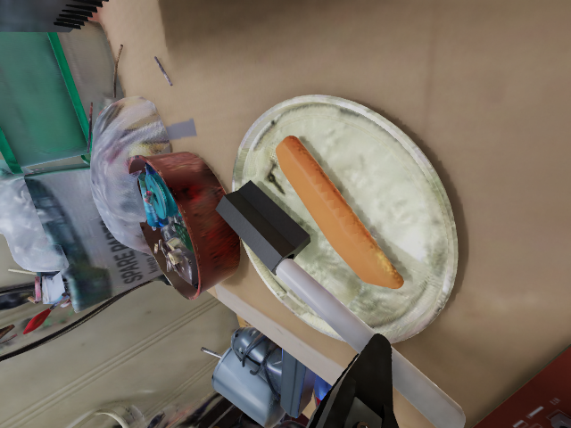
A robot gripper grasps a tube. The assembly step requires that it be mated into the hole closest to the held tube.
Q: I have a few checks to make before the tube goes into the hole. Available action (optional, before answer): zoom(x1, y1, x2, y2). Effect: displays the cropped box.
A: zoom(250, 240, 350, 340)
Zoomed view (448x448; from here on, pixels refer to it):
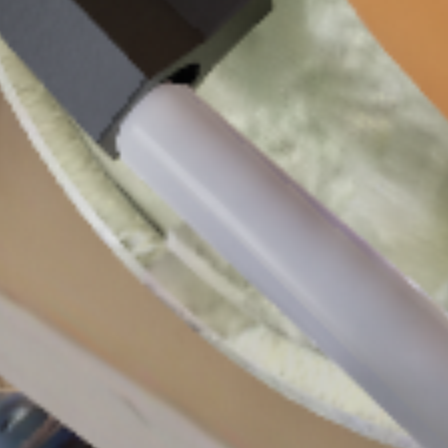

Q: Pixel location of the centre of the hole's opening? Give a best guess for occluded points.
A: (162, 101)

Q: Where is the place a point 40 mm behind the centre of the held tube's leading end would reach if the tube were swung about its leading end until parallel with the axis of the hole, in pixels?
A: (374, 359)

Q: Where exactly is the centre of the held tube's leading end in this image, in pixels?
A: (145, 114)

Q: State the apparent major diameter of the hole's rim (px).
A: 105 px

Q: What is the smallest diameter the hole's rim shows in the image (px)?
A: 27 px

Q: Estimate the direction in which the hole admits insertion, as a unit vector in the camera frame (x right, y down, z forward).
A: [-0.67, -0.63, 0.40]

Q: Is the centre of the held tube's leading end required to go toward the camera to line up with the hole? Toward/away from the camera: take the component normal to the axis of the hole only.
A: No

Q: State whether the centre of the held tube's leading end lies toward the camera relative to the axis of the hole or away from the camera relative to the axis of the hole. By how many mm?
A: Toward, 6.7 mm

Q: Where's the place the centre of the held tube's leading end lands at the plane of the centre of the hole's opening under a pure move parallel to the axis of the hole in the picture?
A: (137, 106)

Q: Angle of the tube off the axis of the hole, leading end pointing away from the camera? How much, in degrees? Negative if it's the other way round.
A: 3.5

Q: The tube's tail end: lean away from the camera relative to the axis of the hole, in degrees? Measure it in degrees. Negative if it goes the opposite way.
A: -3.5

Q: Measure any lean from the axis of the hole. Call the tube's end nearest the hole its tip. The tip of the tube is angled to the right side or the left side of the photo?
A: It is angled to the left side.

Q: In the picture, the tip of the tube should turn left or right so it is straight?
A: right

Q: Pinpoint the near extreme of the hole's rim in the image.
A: (152, 90)
